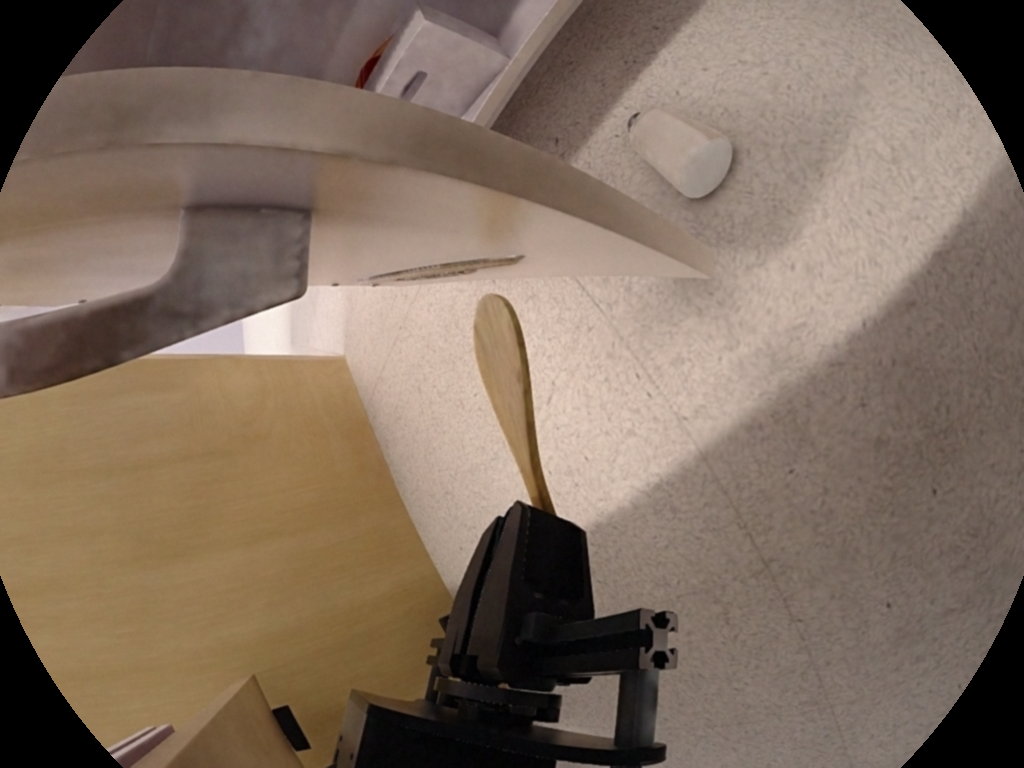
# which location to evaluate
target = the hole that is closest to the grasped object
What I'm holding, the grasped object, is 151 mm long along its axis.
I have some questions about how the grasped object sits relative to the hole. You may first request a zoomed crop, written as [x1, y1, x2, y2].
[240, 0, 810, 570]
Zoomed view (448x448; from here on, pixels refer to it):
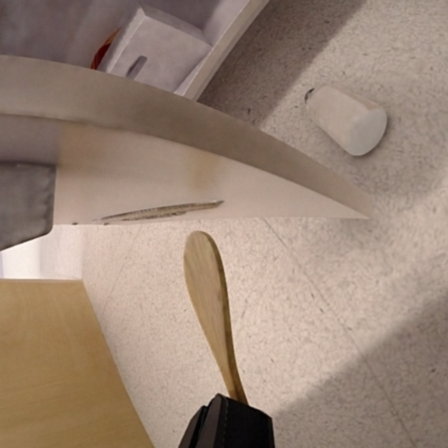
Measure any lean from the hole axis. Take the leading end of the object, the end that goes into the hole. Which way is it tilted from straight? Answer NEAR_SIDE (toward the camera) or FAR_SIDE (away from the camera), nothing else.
FAR_SIDE
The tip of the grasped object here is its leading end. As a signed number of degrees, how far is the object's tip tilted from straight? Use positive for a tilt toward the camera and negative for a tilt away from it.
-20.8°
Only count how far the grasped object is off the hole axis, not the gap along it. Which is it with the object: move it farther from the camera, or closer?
Move it closer to the camera, 16.1 mm.
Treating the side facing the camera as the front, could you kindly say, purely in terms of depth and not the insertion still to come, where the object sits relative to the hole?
Behind it
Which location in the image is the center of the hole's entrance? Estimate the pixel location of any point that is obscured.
(133, 71)
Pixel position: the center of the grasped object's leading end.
(192, 236)
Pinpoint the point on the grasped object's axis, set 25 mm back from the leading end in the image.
(202, 270)
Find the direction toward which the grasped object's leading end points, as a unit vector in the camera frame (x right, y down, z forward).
[-0.25, -0.82, 0.51]
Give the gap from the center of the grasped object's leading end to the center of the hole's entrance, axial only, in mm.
147.8
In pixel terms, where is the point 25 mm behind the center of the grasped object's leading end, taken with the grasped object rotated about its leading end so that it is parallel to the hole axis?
(205, 277)
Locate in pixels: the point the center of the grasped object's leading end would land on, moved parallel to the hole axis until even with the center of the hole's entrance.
(143, 83)
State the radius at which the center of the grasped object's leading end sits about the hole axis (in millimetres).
16.8
